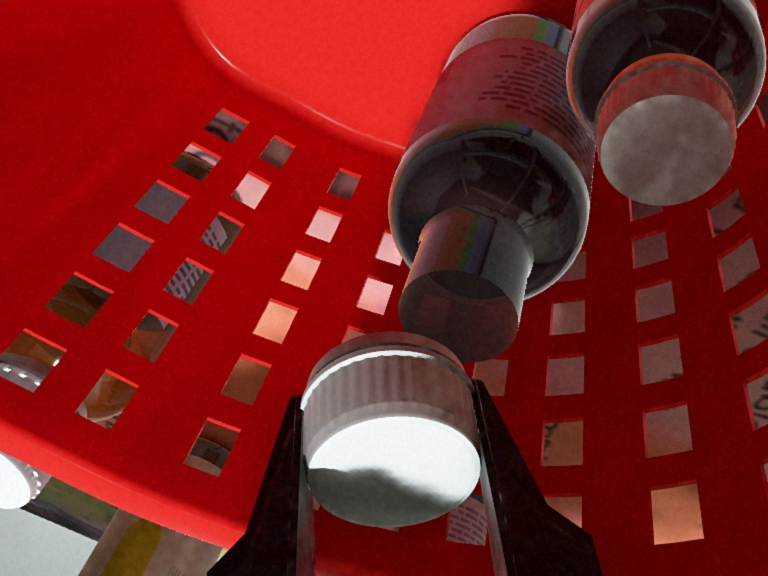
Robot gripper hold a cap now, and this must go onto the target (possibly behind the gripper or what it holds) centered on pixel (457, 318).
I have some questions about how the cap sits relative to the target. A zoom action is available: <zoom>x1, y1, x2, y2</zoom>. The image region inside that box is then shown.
<zoom>190, 180, 530, 520</zoom>
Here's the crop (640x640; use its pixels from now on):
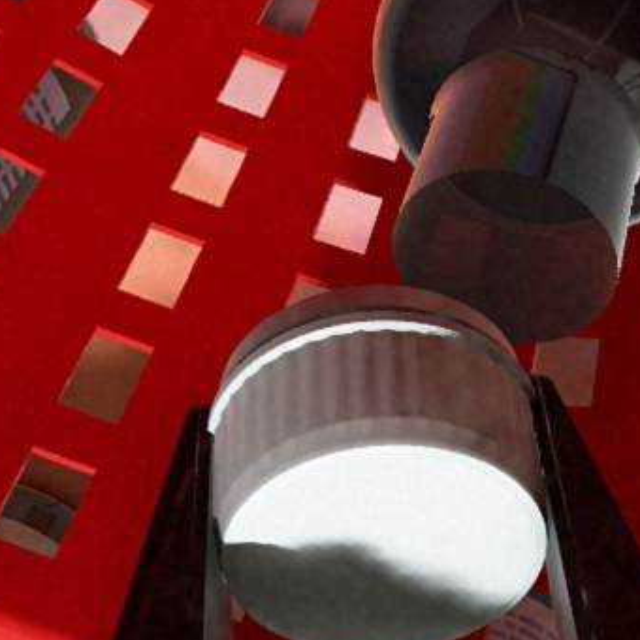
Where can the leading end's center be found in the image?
x=371, y=396
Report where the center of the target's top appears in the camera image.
x=502, y=261
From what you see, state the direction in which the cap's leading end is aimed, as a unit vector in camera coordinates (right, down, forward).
[-0.06, -0.62, 0.78]
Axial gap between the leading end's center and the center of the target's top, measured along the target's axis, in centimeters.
1.2 cm
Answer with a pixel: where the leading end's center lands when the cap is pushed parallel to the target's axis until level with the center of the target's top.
x=400, y=308
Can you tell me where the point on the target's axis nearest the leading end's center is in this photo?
x=478, y=350
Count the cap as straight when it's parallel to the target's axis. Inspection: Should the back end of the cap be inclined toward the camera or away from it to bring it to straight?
The back end should be inclined 4.9° away from the camera.
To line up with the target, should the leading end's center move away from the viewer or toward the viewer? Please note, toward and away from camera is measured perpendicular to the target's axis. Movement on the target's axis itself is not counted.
Toward
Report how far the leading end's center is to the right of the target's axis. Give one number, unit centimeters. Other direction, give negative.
-0.8
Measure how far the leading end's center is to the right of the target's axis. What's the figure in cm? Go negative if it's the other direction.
-0.8
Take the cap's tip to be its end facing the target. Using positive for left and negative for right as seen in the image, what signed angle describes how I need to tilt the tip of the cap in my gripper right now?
-17.2°
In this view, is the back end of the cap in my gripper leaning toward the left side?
No
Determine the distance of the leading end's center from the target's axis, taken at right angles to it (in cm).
1.3
